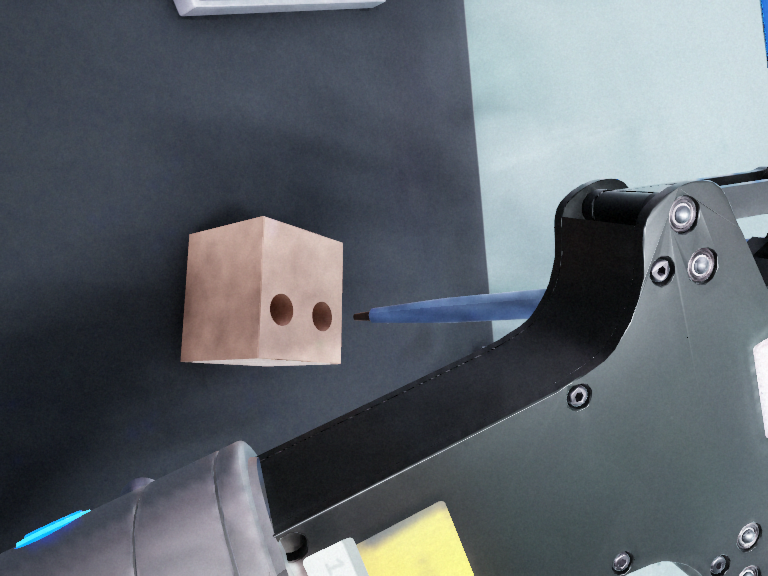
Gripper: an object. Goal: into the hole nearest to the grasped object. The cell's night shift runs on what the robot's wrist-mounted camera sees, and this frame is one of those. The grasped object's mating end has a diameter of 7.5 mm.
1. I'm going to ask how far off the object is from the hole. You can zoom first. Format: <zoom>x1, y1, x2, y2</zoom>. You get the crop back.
<zoom>300, 250, 440, 390</zoom>
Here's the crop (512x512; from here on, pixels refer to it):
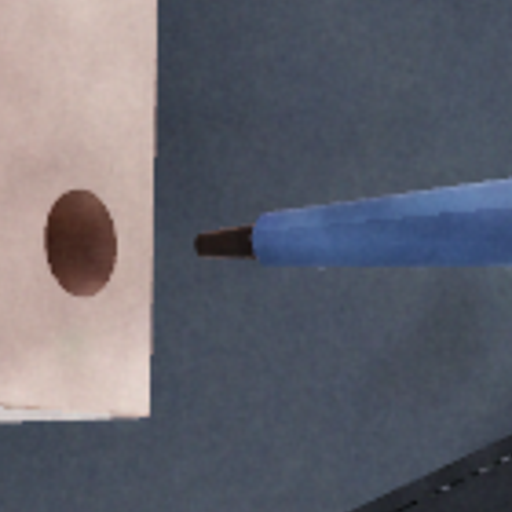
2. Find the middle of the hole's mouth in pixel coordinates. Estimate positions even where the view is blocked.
(81, 243)
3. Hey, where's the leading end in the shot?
(202, 245)
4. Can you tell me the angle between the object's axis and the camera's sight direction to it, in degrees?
51.5 degrees
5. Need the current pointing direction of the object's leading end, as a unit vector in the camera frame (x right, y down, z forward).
[-0.81, 0.09, 0.58]
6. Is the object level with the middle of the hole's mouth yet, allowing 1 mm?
no
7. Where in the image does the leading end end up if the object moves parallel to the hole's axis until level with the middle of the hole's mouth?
(68, 257)
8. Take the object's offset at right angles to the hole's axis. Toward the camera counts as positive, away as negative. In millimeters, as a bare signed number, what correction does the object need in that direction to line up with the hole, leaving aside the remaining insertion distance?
-2
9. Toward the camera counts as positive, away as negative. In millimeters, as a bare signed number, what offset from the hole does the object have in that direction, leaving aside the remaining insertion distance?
2
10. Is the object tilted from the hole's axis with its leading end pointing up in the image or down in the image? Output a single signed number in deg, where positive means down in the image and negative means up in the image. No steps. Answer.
-0.8
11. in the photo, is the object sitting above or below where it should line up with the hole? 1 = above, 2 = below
2
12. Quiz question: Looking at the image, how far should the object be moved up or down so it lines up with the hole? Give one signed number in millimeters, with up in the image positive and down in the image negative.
+1 mm
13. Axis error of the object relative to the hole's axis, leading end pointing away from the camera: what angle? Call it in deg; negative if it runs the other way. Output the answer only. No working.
0.7
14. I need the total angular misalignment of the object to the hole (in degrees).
1.1 degrees
